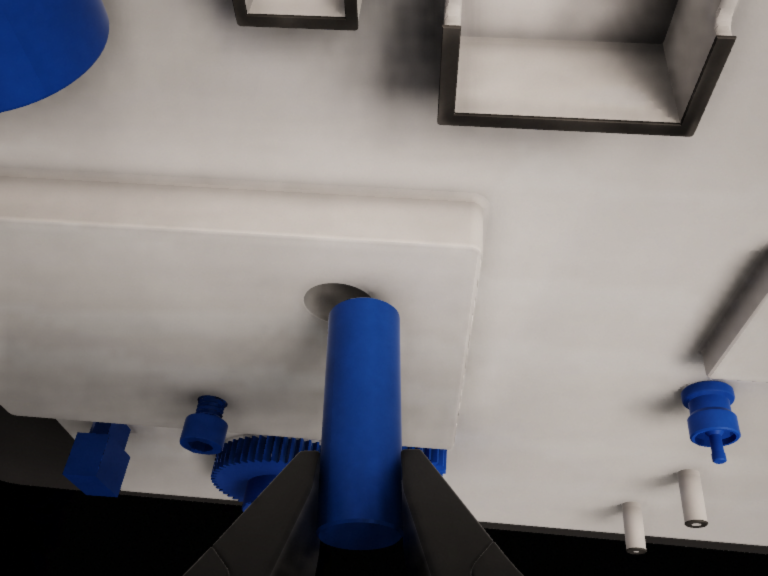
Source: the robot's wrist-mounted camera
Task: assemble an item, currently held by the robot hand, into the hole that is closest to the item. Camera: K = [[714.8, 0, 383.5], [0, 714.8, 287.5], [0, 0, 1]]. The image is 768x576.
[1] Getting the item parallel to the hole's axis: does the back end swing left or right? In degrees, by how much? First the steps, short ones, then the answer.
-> Leading end at (364, 317)
30 mm back along its center line: (361, 438)
If it were straight, that would be at (348, 441)
The difference has a component of 12.8 px right
At about 4.95 px/mm, that's 12.8 / 4.95 = 2.6 mm
Its back end leans asin(2.6 / 30) = 5° that way, so its leading end points left
So: 5 degrees left

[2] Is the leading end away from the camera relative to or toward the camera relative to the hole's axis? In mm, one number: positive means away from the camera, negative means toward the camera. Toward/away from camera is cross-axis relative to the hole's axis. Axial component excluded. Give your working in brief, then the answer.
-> Leading end at (364, 317), hole at (339, 304)
Gap along the axis ≈ 5.4 mm
Pushed straight in, it lands at (366, 297)
Its miss has a component of 10.9 px toward the camera
Scale that way ≈ 2.39 px/mm
Offset = 10.9 / 2.39 = 4.6 mm
So: -4.6

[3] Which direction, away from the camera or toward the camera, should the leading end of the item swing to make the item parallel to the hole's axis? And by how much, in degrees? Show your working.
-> If it were straight, the item would be seen about 57° from end-on
It's seen about 55° from end-on
Its back end leans 57 - 55 = 2° toward the camera, so its leading end points away from the camera
So: 2 degrees toward

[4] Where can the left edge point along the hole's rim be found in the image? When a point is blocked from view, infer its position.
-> (303, 299)

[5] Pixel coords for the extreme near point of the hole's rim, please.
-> (341, 284)

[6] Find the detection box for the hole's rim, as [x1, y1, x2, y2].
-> [304, 283, 374, 324]

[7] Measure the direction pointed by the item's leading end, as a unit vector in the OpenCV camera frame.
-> [0.00, -0.79, 0.61]

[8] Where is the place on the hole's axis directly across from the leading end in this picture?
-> (336, 324)
